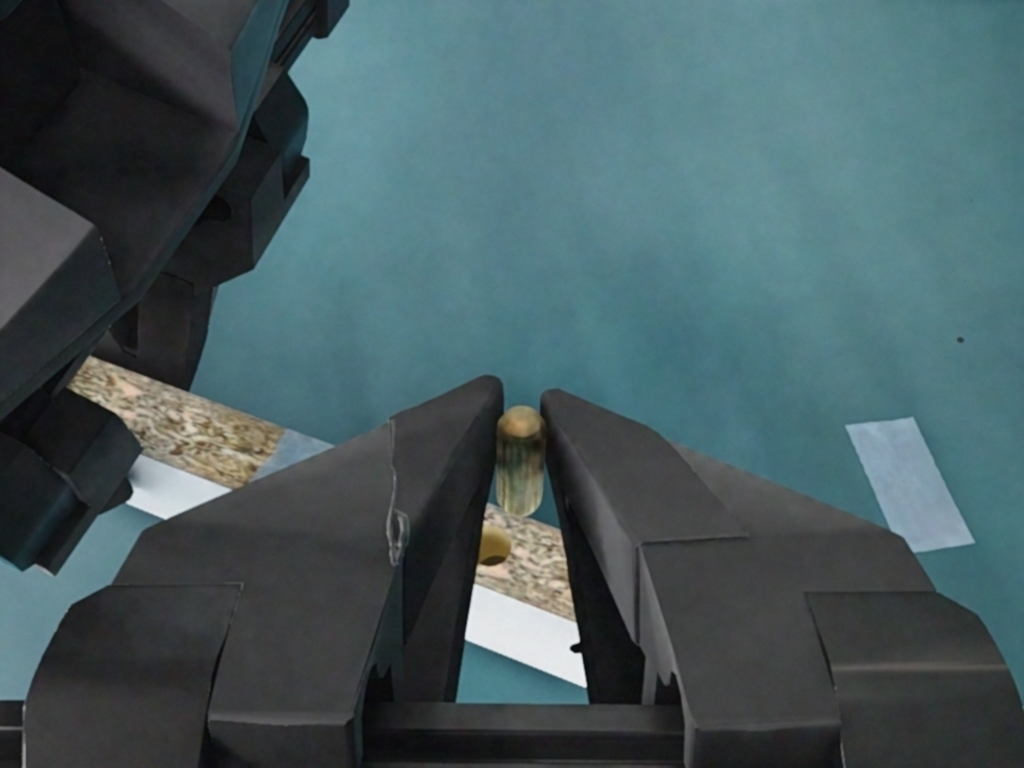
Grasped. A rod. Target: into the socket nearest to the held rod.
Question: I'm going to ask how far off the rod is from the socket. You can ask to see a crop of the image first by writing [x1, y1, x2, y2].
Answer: [420, 380, 650, 610]
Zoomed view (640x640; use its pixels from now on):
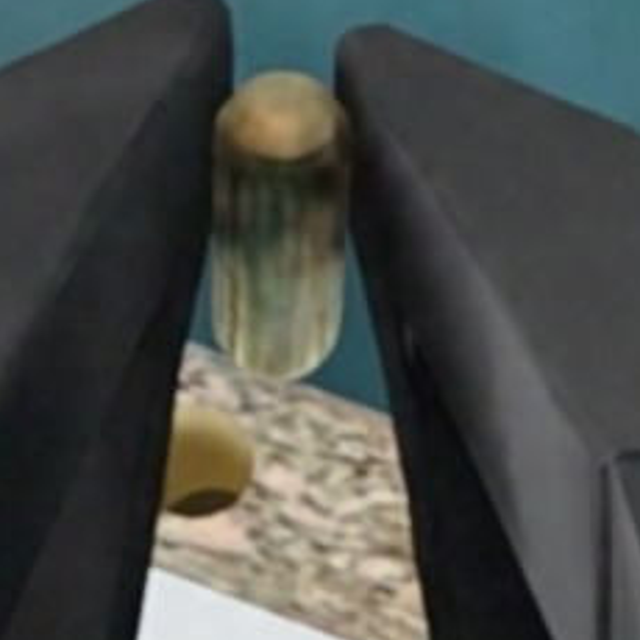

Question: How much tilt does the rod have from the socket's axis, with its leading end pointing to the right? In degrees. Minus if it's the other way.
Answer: -6

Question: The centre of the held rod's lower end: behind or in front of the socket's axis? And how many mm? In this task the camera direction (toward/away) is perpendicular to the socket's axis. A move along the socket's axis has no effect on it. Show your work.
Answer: Leading end at (275, 339), socket at (195, 462)
Gap along the axis ≈ 16.2 mm
Pushed straight in, it lands at (288, 427)
Its miss has a component of 16.1 px away from the viewer
Scale that way ≈ 14.15 px/mm
Offset = 16.1 / 14.15 = 1.1 mm
Final answer: 1.1 mm behind

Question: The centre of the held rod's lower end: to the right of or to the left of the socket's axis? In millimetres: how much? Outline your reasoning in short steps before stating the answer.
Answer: Leading end at (275, 339), socket at (195, 462)
Gap along the axis ≈ 16.2 mm
Pushed straight in, it lands at (288, 427)
Its miss has a component of 98.1 px to the right
Scale that way ≈ 14.88 px/mm
Offset = 98.1 / 14.88 = 6.6 mm
Final answer: 6.6 mm right

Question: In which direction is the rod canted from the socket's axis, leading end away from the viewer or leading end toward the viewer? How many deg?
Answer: 8° toward
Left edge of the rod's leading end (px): (218, 347)
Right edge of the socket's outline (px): (254, 450)
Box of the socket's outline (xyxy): [134, 405, 254, 520]
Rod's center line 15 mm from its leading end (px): (280, 208)
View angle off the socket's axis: 20°
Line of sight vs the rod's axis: 30°
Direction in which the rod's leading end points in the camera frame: [-0.01, 0.60, 0.80]
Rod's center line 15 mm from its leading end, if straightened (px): (262, 243)
